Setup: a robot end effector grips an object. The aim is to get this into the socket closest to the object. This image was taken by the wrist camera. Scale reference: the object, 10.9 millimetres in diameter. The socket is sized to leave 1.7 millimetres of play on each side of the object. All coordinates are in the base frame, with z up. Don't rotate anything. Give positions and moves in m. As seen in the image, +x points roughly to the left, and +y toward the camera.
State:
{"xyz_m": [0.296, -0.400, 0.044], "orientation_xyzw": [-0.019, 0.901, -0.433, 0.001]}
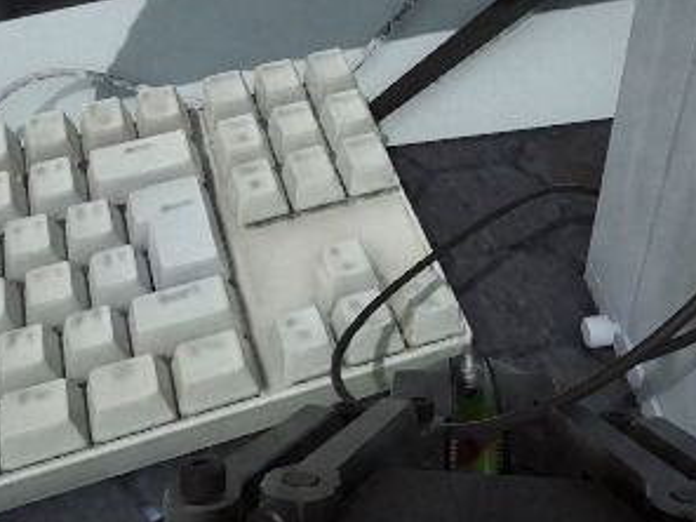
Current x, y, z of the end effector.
[0.296, -0.400, 0.044]
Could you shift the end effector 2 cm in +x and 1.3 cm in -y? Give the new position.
[0.316, -0.413, 0.044]
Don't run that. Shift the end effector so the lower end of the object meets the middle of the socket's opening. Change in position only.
[0.003, 0.008, -0.012]
